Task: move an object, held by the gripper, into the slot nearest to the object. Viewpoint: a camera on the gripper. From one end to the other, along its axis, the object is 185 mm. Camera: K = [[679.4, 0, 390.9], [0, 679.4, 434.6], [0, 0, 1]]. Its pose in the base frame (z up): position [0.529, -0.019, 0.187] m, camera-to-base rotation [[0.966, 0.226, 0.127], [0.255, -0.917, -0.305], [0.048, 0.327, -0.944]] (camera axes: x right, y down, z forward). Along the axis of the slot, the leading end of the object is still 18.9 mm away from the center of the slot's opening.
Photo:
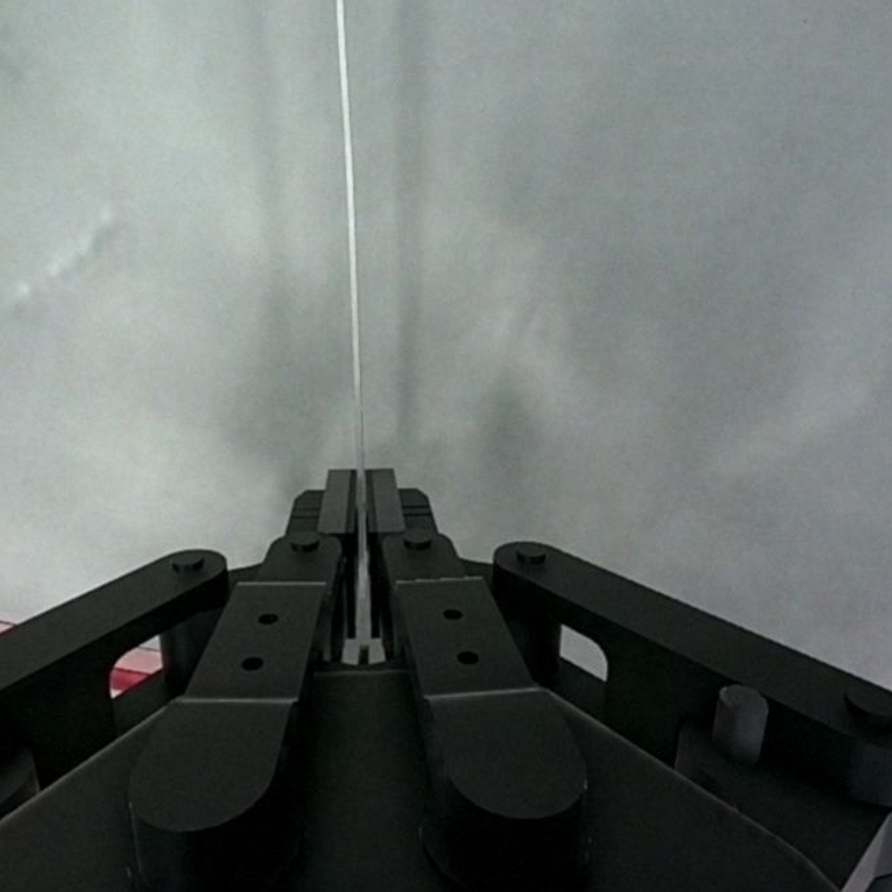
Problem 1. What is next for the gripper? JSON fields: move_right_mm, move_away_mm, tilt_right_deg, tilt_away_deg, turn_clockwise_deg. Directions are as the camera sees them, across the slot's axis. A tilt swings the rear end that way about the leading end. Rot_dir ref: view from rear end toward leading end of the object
{"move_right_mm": -0.1, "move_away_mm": -2.6, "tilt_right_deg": 1, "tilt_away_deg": 0, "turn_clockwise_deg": 0}
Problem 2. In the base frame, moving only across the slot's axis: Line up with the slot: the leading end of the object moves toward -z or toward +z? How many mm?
+z, 2.6 mm
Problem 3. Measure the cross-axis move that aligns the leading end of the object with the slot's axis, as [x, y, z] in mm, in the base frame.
[-0.1, 0.0, 2.6]
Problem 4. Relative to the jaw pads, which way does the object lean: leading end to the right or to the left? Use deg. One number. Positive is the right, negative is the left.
1
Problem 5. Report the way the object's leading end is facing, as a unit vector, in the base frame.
[0.27, -0.96, -0.01]
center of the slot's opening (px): (363, 666)
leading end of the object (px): (362, 595)
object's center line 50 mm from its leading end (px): (357, 399)
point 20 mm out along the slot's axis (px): (362, 597)
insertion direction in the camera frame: [-0.01, 0.94, 0.33]
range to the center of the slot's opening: 18.0 cm
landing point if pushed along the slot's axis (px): (363, 659)
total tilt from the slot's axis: 1 deg
